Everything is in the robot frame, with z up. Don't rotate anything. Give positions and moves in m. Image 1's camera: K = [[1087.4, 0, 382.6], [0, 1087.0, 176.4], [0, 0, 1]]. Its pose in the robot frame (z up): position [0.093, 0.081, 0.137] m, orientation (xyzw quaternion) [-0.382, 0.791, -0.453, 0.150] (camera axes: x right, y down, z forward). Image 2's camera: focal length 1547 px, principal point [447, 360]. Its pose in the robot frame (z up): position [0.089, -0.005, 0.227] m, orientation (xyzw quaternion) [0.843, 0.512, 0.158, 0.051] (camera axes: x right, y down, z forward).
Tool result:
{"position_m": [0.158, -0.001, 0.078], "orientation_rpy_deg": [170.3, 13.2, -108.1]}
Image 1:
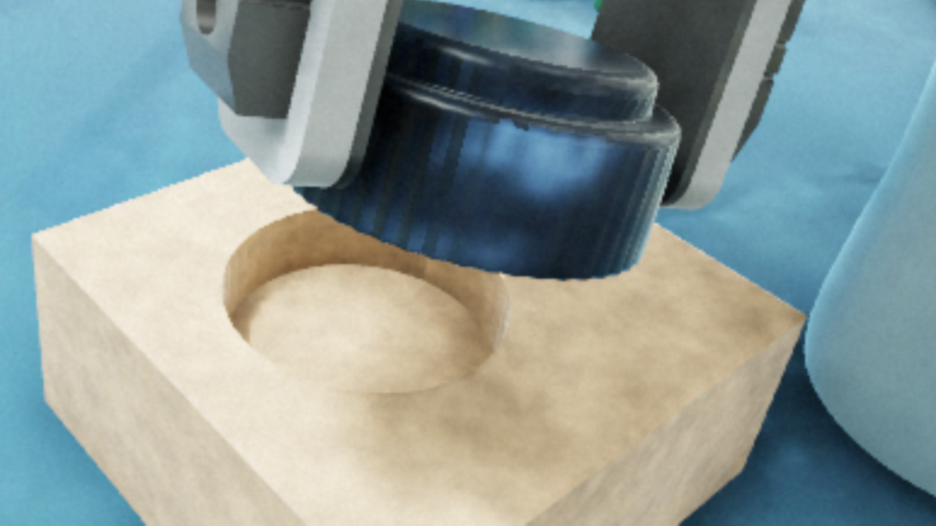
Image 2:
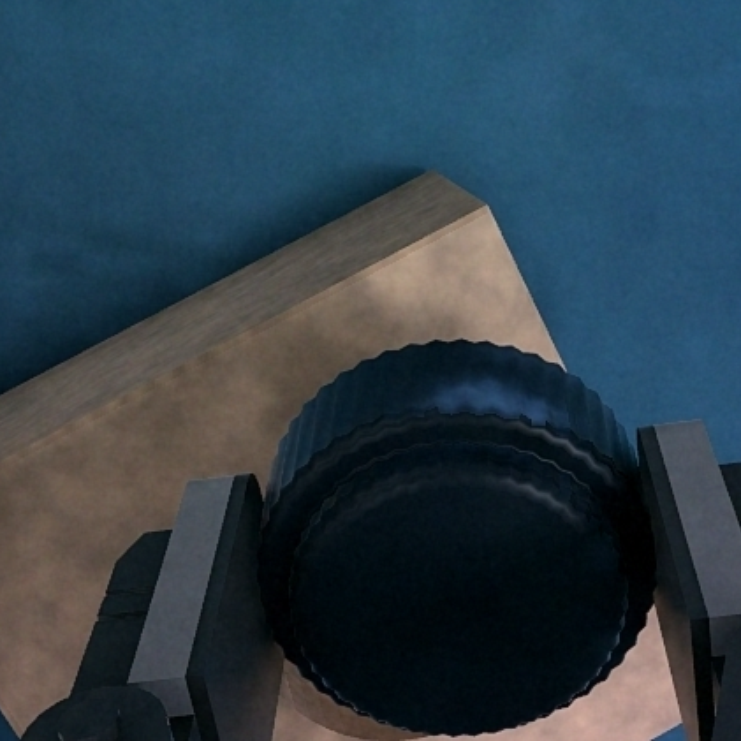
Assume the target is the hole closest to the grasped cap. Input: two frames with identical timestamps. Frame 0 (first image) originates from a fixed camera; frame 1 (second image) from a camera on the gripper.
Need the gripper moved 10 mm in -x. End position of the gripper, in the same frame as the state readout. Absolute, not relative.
[0.148, -0.001, 0.078]

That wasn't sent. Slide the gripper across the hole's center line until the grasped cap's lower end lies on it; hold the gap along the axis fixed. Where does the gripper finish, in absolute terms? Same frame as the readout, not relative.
[0.181, -0.012, 0.078]
